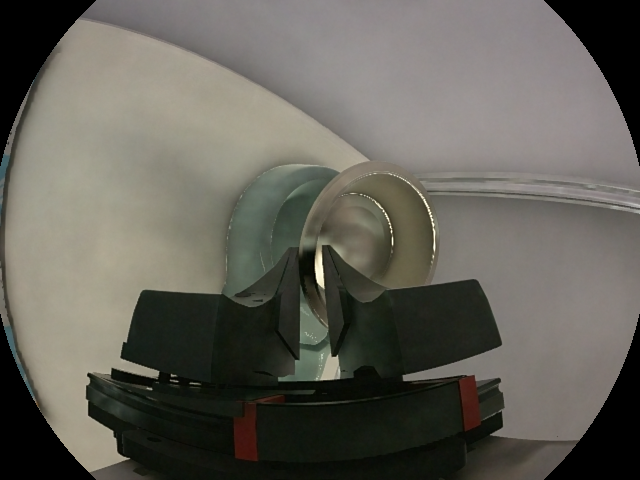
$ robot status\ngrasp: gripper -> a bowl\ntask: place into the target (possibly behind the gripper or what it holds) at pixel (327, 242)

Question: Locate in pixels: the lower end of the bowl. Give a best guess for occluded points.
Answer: (354, 246)

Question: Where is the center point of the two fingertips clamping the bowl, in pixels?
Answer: (309, 241)

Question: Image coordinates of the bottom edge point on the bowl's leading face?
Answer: (343, 298)

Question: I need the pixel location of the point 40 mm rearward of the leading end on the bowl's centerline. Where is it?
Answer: (384, 254)

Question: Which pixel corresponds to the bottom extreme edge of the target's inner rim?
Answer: (316, 304)

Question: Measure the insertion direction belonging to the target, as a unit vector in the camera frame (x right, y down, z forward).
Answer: [-0.65, -0.11, 0.76]

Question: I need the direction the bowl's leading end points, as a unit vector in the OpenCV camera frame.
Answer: [-0.43, -0.11, 0.90]

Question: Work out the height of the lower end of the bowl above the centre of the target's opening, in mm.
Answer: 33 mm

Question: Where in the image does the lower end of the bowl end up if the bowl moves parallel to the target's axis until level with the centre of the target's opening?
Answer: (328, 242)

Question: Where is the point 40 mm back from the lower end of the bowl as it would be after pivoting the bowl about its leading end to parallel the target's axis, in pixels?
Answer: (393, 253)

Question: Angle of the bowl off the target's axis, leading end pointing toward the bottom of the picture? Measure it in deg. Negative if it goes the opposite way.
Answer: -2

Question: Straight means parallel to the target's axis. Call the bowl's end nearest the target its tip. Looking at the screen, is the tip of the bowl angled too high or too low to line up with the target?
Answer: Too high

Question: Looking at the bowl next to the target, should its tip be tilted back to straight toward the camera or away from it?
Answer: Its tip should be tilted back toward the camera.

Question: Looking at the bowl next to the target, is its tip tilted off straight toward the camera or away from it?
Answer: Its tip is tilted off away from the camera.

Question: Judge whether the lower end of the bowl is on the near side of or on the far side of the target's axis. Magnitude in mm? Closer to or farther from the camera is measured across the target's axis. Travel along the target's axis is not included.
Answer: far side, 1 mm

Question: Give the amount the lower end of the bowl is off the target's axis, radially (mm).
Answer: 1 mm
